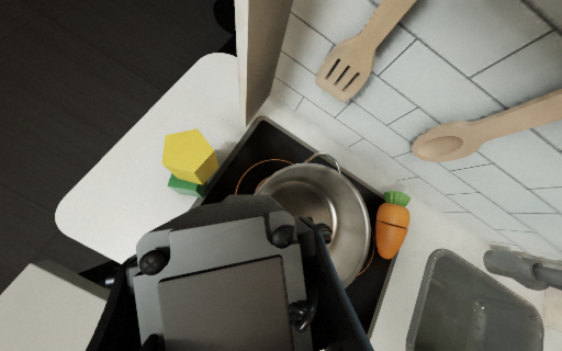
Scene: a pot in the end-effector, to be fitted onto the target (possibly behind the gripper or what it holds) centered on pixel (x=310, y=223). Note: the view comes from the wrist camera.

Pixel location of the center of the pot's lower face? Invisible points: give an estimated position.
[295, 222]
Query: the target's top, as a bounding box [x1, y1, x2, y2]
[177, 118, 407, 341]
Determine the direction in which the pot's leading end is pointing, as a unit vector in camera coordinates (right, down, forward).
[-0.20, 0.15, 0.97]
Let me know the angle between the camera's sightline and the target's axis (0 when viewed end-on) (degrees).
23
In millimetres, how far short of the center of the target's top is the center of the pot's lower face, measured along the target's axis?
Hard to tell from this far: probably 12 to 37 mm. A closer look would settle it.
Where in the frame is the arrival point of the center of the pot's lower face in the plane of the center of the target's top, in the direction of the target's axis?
[291, 221]
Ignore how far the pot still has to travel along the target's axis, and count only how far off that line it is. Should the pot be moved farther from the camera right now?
Yes
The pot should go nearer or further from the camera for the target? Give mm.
Further, 27.1 mm.
